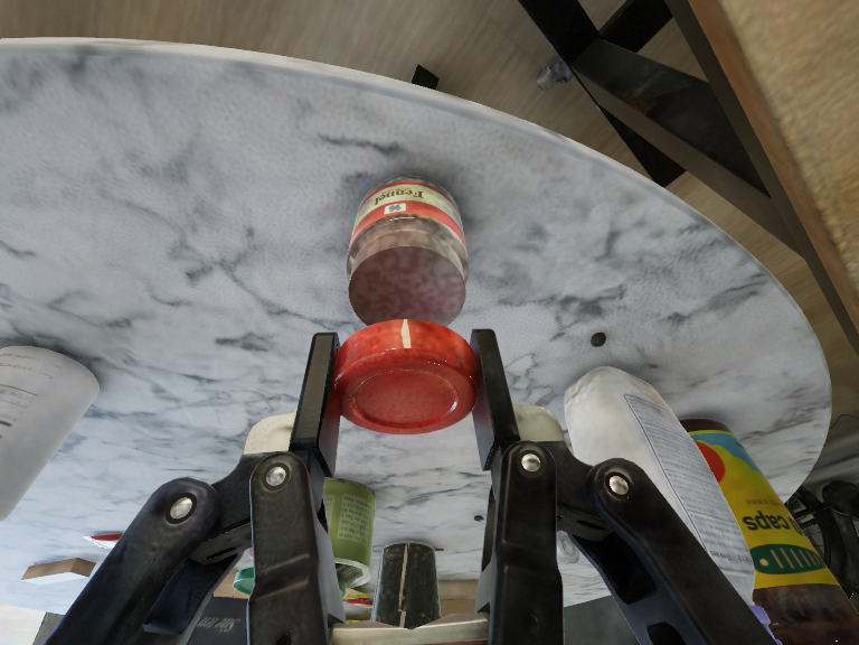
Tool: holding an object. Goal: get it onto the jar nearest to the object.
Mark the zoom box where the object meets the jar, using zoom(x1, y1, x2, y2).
zoom(290, 180, 570, 460)
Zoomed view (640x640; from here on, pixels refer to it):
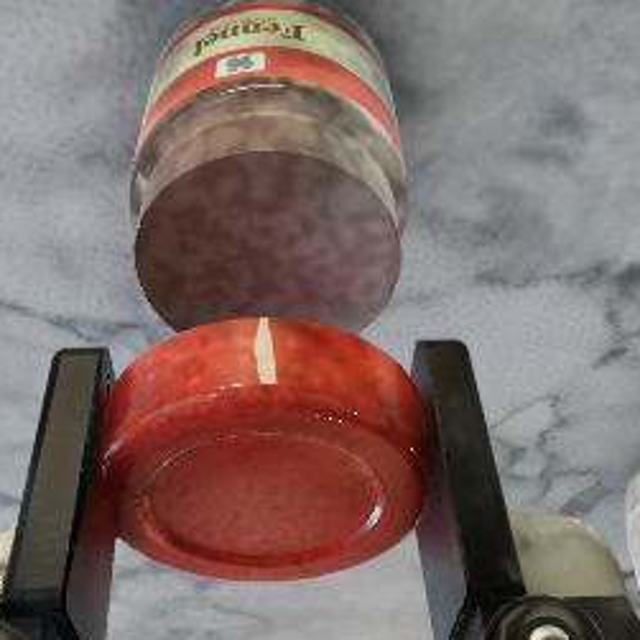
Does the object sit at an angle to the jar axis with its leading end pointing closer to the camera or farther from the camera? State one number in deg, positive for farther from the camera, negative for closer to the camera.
-3
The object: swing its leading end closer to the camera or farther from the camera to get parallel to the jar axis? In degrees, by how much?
3° farther
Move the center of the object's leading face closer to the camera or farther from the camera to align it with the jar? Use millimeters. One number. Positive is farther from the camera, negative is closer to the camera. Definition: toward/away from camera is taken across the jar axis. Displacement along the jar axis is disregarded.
-11.0
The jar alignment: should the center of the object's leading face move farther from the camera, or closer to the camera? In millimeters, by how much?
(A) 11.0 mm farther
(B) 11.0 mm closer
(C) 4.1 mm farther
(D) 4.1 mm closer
B
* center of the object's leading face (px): (266, 426)
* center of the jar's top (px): (268, 267)
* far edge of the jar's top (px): (267, 362)
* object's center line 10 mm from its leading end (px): (265, 487)
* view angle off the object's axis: 53°
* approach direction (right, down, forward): [-0.04, -0.68, 0.73]
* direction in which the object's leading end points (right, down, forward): [-0.04, -0.73, 0.69]
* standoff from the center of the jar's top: 21.4 mm
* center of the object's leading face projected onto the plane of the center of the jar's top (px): (267, 321)
